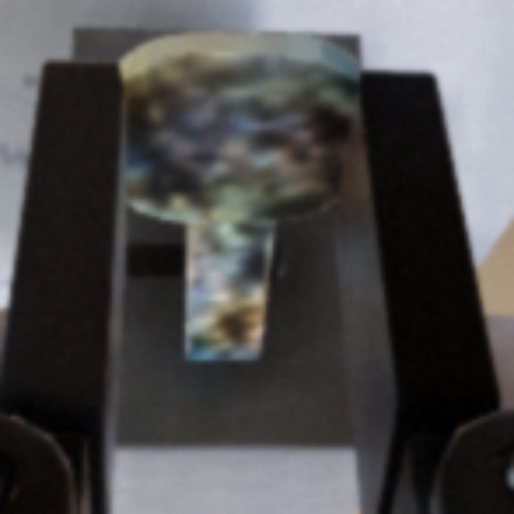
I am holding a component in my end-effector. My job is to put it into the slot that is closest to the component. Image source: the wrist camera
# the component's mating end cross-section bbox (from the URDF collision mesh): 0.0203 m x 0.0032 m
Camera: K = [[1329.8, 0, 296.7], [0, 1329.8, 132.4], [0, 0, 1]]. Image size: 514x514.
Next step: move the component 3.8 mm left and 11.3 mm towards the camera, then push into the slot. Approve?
No. That move goes the wrong way. Tilt the component's tail end 7° towards the camera, pivoting on its leading end. Shift the component 3.8 mm left and 11.3 mm away from the camera. Then push it straight in.
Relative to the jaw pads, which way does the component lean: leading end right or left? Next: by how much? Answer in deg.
0°
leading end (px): [222, 347]
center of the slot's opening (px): [195, 260]
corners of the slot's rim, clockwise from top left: [105, 242], [284, 245], [285, 278], [104, 276]
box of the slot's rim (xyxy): [104, 242, 285, 278]
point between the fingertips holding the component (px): [234, 151]
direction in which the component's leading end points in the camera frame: [-0.08, 0.60, 0.80]
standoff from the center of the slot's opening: 1.2 mm
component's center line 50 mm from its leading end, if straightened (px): [241, 129]
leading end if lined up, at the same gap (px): [195, 256]
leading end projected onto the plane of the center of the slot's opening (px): [222, 351]
